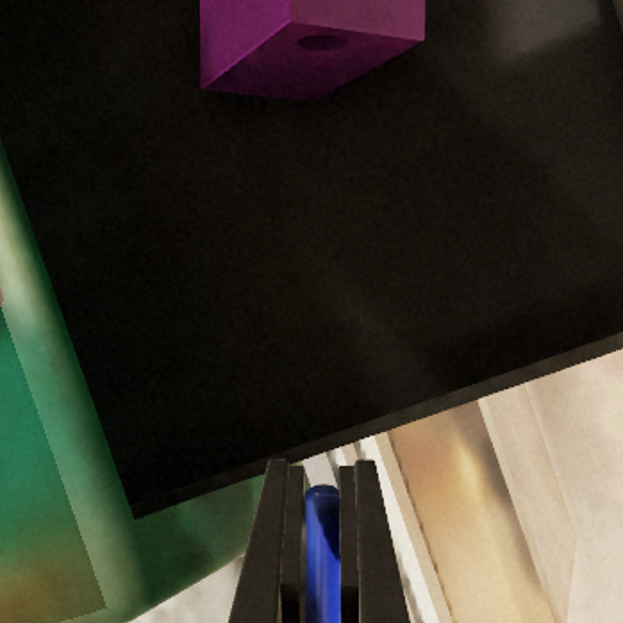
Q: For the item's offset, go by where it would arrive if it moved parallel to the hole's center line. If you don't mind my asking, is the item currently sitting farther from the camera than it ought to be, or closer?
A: closer
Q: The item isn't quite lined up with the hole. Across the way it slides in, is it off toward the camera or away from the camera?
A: toward
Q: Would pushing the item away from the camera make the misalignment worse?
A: No
